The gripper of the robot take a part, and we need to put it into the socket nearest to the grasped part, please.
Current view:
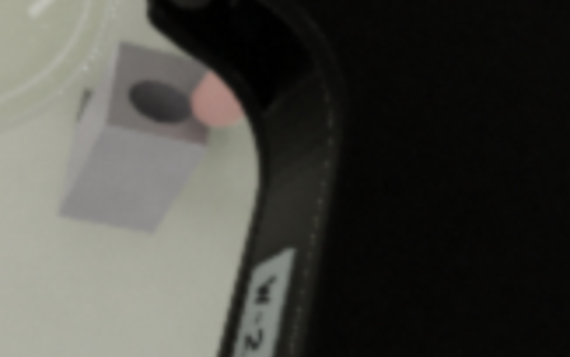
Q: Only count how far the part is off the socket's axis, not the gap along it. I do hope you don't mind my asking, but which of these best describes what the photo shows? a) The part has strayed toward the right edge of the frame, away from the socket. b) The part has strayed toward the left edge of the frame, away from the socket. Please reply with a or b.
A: a

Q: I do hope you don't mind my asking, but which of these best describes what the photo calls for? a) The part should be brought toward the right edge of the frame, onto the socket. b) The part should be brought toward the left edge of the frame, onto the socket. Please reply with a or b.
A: b

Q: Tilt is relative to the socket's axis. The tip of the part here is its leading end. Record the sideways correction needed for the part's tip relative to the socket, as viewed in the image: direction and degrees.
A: Right, 8°

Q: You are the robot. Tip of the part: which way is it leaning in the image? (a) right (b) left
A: b
